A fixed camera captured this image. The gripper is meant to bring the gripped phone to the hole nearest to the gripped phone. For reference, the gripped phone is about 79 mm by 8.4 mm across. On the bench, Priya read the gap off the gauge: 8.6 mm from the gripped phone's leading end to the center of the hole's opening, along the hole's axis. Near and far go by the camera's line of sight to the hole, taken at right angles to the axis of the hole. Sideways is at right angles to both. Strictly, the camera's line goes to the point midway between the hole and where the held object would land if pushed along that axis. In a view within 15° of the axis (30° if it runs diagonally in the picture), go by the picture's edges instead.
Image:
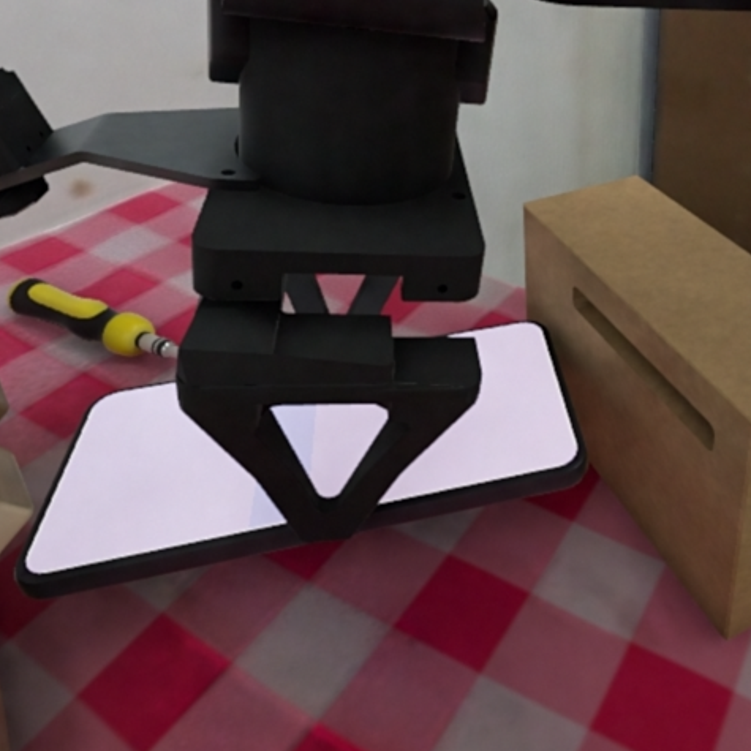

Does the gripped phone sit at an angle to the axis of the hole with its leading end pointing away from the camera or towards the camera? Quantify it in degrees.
13.5° towards
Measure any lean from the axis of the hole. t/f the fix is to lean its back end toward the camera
true
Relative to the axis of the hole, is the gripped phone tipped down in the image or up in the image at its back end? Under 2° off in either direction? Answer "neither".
Up
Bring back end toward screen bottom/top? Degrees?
Toward screen bottom, 9.0°
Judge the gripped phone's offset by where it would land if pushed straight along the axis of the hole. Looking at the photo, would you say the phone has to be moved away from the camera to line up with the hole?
No
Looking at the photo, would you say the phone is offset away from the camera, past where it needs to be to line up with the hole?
Yes
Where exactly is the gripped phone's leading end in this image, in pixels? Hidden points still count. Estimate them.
[567, 390]
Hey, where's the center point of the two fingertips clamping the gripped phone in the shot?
[331, 434]
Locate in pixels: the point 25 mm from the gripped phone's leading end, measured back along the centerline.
[496, 403]
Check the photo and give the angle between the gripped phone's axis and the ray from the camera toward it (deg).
82.5
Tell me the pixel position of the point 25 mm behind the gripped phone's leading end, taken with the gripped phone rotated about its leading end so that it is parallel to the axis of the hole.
[502, 413]
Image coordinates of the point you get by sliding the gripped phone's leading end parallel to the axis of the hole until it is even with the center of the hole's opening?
[588, 382]
